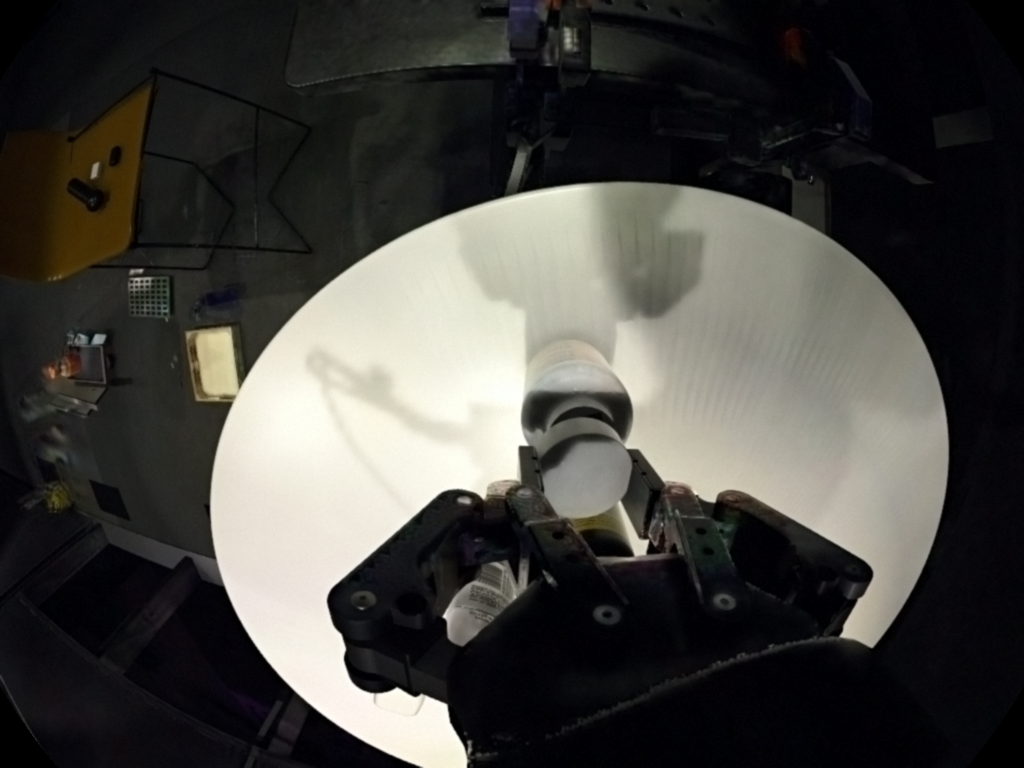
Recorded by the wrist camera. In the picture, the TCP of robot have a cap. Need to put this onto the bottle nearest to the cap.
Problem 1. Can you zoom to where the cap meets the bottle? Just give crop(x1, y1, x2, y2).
crop(490, 370, 650, 530)
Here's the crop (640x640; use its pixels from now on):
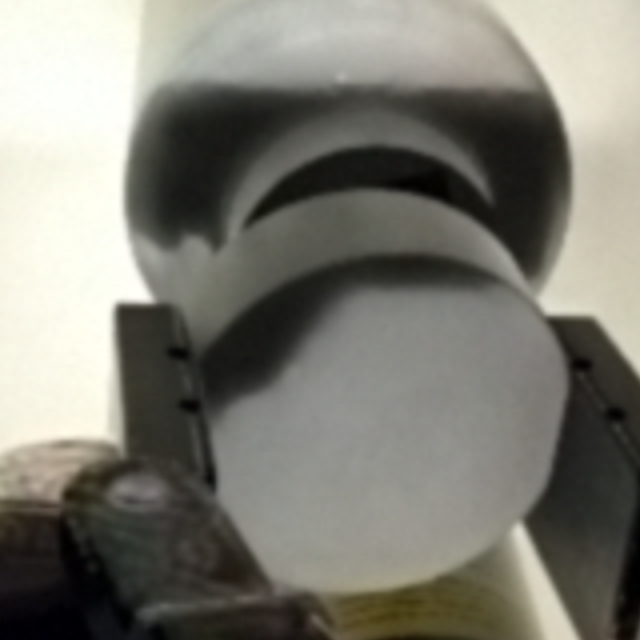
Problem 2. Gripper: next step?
Tilt the cap's tail end 4° left and 4° closer to the camera, pivoting on its leading end. Move the cap 4 mm right and 3 mm closer to the camera. Then slide it straight on.
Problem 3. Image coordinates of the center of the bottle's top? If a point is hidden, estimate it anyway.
(370,278)
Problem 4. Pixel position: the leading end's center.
(353,362)
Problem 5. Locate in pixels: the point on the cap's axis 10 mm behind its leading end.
(370,412)
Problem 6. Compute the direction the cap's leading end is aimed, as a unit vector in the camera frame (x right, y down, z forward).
[-0.03, -0.33, 0.94]
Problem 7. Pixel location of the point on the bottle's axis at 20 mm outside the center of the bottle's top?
(390,361)
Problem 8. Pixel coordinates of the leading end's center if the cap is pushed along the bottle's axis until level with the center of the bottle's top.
(343,312)
